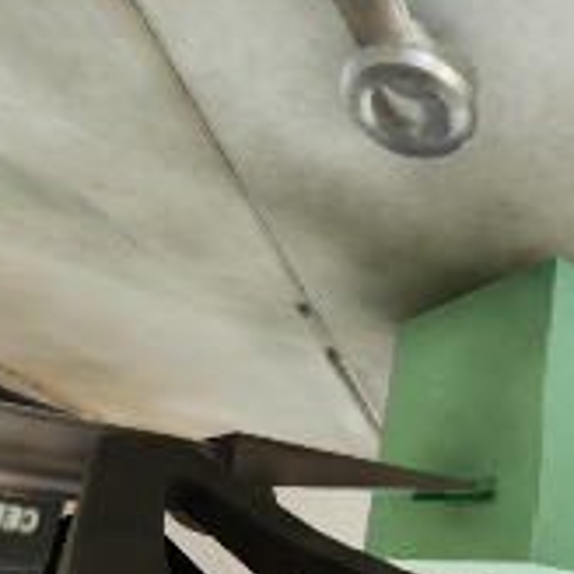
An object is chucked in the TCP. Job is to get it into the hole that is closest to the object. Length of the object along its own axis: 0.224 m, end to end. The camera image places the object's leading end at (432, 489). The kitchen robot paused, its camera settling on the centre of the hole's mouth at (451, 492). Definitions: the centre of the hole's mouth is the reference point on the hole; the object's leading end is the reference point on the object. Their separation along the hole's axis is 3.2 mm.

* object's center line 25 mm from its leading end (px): (351, 478)
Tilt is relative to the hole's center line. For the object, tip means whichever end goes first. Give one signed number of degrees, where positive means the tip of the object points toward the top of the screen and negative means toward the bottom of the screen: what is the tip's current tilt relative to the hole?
4
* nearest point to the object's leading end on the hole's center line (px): (441, 490)
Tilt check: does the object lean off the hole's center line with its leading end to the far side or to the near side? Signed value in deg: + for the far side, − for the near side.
6
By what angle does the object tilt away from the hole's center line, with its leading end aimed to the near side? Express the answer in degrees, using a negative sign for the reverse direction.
-6
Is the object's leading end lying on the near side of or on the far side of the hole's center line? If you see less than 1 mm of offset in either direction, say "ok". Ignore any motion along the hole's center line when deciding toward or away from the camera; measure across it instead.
far side
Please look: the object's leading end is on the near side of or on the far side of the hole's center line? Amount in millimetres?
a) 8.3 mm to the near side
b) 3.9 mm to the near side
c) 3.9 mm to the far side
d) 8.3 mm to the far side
c
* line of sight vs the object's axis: 48°
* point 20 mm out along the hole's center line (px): (385, 475)
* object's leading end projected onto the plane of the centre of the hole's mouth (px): (441, 492)
